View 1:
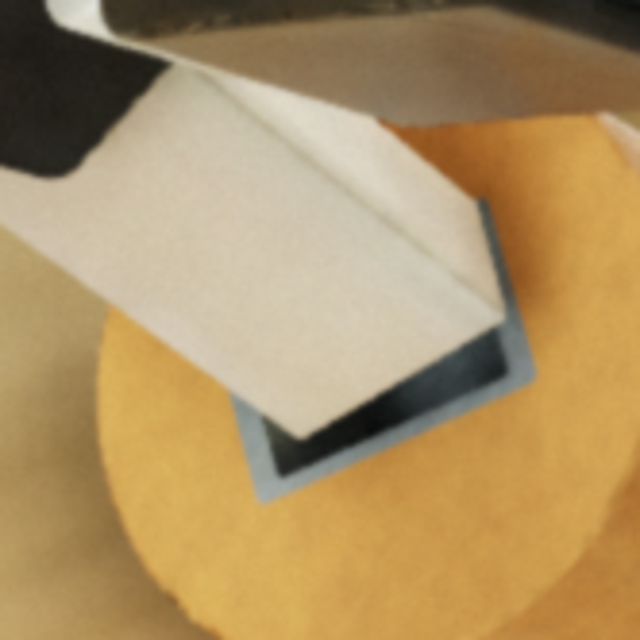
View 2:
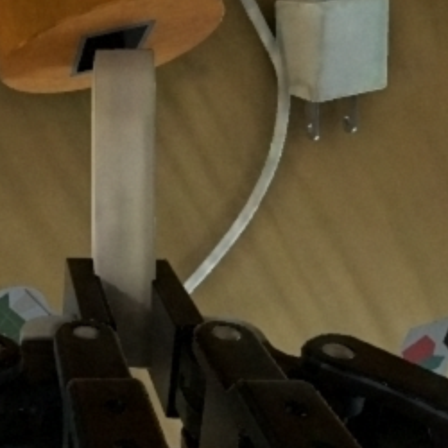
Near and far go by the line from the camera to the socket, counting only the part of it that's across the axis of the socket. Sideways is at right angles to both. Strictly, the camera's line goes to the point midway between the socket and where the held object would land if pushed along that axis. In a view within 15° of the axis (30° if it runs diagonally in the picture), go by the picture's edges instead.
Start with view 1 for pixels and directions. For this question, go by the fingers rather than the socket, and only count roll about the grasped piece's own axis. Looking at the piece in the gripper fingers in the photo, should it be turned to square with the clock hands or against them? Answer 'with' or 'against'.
with

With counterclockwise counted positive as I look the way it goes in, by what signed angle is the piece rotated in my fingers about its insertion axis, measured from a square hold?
6°

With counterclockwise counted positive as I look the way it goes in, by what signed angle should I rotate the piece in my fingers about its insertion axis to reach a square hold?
-6°

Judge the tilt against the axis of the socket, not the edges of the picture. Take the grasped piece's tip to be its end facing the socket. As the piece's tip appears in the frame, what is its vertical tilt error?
Tip tilted down

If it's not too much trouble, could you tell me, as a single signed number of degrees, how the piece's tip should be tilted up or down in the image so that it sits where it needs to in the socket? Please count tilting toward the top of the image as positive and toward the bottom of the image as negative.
+8°

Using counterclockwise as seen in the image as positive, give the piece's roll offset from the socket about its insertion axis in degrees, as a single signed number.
5

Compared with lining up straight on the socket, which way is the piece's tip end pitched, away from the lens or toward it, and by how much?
Toward the lens, 12°

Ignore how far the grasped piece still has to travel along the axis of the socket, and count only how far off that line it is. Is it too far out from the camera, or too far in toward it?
Too far in toward the camera, 3.9 mm.

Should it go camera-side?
No.

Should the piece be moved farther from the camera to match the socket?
Yes

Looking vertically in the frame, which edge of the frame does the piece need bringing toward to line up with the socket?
The bottom edge
